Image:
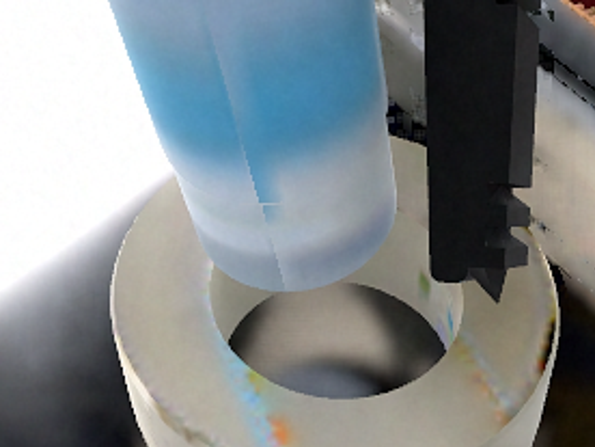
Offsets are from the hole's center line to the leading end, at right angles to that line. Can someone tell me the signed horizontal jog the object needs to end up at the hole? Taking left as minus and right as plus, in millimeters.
+4.0 mm
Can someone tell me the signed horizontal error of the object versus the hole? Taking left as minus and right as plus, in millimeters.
-4.0 mm
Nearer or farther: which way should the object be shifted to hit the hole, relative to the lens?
Nearer
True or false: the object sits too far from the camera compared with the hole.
True
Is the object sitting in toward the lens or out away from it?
out
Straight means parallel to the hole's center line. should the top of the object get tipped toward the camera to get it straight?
no
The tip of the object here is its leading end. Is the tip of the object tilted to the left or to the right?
The tip is tilted to the right.
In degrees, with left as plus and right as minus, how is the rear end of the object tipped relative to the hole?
+6.6°
